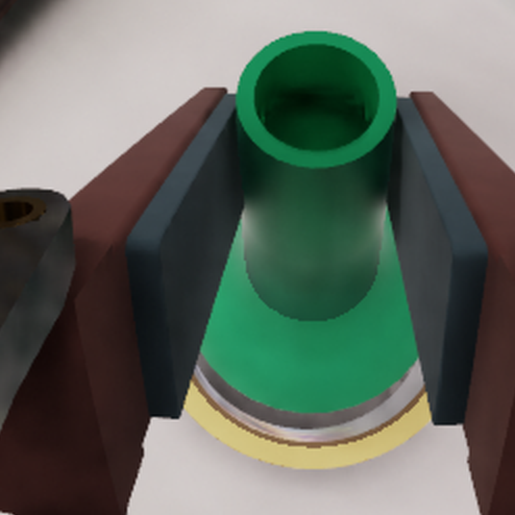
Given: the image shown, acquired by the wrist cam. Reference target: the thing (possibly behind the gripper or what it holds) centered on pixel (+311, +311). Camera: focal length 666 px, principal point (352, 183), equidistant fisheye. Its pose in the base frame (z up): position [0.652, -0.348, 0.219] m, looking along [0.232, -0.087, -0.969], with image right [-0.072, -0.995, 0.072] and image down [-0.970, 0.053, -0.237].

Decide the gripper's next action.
Tilt the grasped cone's tail end 10.4 deg down in the image, pivoting on its lower end. Move the grasped cone 6.5 mm down in the image. Then push it straight in.
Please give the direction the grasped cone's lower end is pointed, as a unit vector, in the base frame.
[-0.18, 0.01, -0.98]
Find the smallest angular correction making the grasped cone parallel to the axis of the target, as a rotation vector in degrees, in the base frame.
[-1, -10, 0]
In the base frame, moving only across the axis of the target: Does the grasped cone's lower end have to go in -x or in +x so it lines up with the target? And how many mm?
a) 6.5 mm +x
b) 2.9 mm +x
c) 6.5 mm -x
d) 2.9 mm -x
c
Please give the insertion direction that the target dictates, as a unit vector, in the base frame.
[0.00, 0.00, -1.00]
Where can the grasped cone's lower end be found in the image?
(311, 284)
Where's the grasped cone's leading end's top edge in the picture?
(312, 167)
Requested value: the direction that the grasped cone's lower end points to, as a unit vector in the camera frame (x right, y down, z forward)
[-0.07, 0.41, 0.91]
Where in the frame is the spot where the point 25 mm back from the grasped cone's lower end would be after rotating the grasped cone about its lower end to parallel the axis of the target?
(312, 274)
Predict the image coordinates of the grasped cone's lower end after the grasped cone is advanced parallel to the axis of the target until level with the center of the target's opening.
(310, 289)
